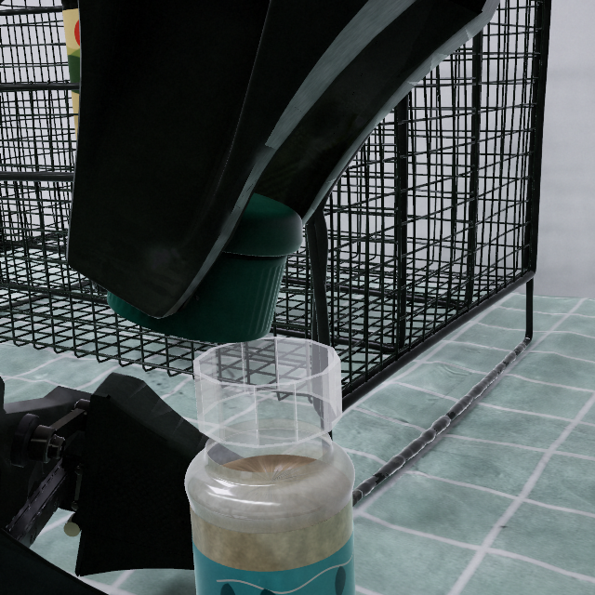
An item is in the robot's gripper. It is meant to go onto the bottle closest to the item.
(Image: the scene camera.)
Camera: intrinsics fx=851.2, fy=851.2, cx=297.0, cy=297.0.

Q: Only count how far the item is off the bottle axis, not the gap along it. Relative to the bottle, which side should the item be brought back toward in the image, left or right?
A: Right
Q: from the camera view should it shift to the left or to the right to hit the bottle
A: to the right
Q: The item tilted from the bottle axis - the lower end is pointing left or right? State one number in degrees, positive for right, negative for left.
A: -15
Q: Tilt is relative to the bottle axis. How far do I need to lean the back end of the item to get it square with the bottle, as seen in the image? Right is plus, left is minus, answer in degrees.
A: -15°
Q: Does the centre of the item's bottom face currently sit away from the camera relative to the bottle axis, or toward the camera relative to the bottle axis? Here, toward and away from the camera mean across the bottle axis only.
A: toward
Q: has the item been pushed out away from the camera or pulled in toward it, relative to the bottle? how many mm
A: pulled in toward the camera, 3.8 mm
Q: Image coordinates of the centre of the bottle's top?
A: (265,359)
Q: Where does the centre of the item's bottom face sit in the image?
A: (189,313)
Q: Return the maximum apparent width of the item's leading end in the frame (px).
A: 166 px
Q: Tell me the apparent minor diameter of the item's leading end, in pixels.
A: 49 px
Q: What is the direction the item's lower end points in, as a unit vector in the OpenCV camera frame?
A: [-0.22, 0.94, 0.25]
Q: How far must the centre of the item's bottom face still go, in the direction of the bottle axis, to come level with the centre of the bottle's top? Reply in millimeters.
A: 12.4 mm
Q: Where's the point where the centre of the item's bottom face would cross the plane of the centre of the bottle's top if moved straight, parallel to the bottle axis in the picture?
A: (194,370)
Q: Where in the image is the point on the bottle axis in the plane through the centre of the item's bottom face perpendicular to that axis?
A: (262,303)
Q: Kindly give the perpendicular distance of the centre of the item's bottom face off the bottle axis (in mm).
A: 15.5 mm
